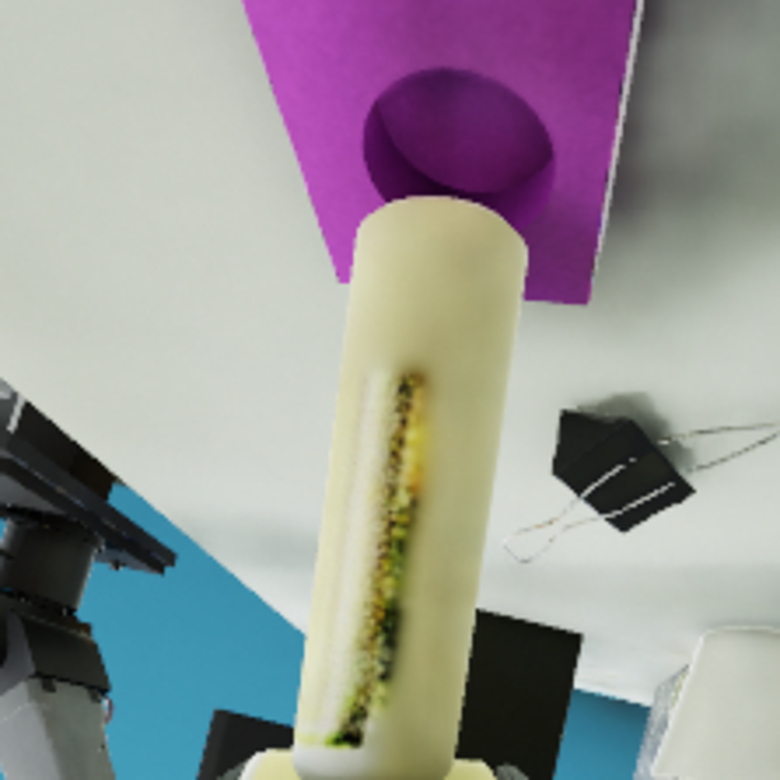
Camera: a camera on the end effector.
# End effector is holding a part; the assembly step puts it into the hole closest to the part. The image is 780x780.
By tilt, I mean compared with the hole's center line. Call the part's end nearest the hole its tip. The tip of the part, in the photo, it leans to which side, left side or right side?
left
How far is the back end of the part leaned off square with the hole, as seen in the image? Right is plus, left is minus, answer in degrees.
9°
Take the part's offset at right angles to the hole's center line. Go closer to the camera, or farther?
Closer.
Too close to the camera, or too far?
Too far.
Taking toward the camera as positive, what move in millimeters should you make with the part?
2.7 mm
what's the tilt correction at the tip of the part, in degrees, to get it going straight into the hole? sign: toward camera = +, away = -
-12°
